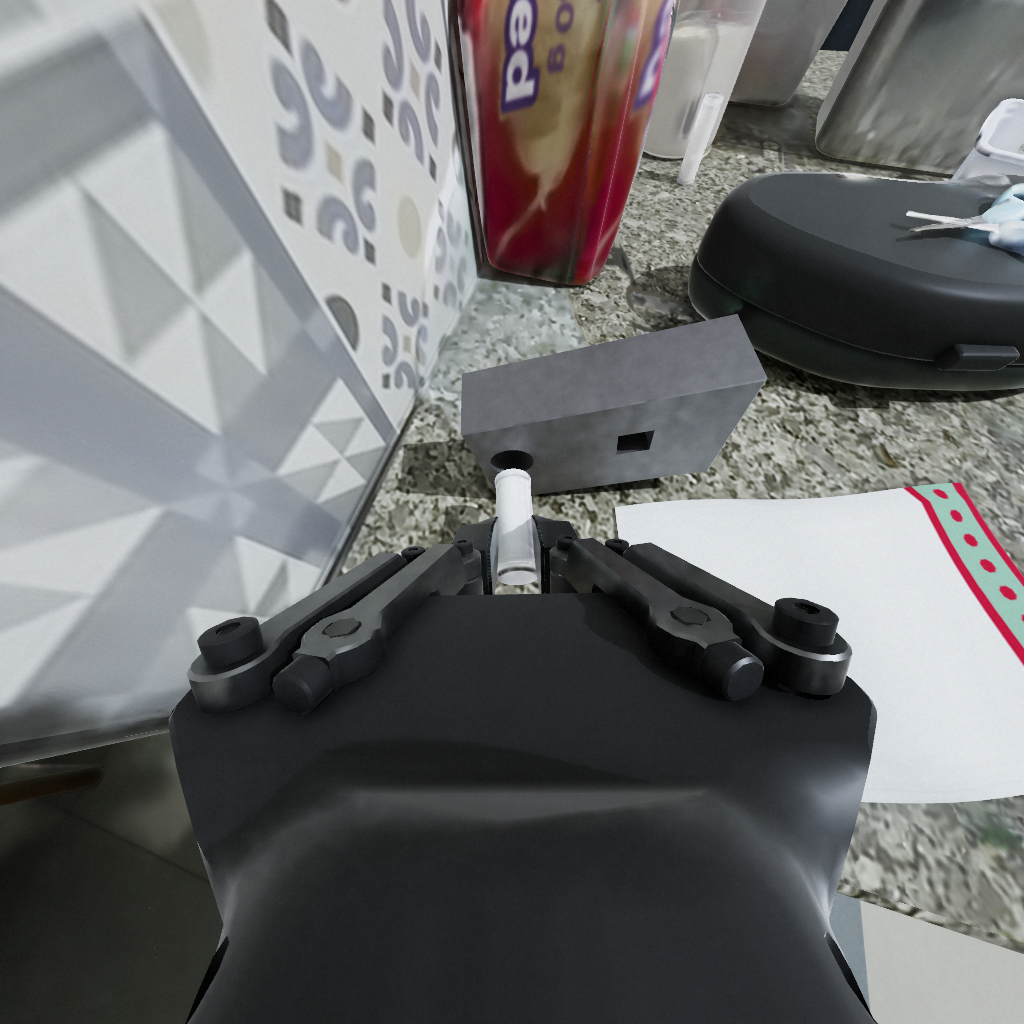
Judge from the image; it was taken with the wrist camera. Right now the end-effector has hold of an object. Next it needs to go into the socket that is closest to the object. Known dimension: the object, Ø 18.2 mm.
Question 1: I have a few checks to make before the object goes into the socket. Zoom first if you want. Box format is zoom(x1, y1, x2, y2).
zoom(410, 400, 650, 640)
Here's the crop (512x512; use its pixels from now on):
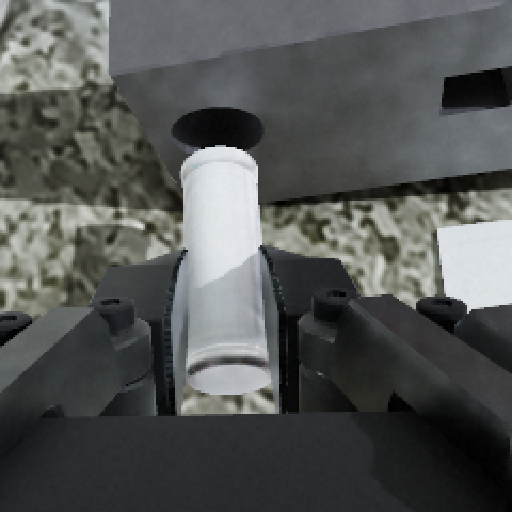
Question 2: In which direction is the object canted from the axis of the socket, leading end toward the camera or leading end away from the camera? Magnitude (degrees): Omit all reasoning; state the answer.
away, 10 degrees
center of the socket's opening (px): (217, 133)
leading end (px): (219, 169)
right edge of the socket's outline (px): (264, 131)
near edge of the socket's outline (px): (215, 107)
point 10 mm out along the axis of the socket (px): (219, 169)
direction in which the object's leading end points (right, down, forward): [-0.04, -0.84, 0.54]
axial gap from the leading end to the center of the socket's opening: 9.8 mm
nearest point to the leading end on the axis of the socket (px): (219, 169)
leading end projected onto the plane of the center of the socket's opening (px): (217, 134)
